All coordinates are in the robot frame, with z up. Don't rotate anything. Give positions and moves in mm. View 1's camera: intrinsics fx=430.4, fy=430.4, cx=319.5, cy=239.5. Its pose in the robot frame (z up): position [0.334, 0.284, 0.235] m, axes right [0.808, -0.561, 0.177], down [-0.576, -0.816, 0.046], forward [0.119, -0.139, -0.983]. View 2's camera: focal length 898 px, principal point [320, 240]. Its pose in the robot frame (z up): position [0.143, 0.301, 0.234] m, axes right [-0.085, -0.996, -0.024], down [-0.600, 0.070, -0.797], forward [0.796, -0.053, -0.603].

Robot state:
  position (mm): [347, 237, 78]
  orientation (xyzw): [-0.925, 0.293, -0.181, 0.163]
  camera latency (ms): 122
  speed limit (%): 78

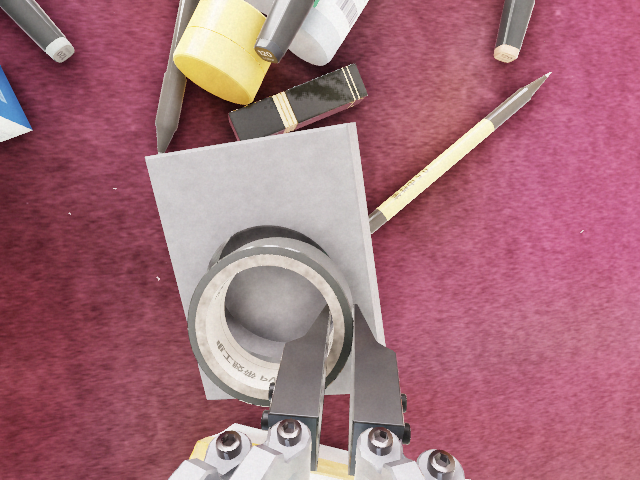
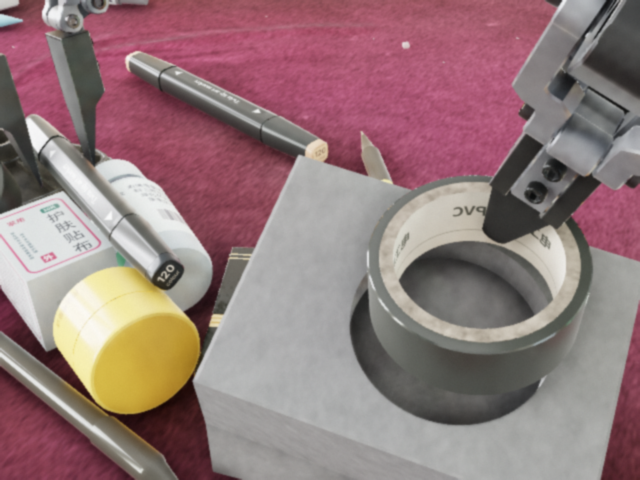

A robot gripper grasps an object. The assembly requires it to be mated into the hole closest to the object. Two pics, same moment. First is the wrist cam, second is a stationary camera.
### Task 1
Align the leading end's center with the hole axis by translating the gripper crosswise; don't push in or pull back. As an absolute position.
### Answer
[345, 242, 77]

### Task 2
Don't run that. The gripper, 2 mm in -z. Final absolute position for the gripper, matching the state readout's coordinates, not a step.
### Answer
[347, 237, 76]

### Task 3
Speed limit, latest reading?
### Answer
78%
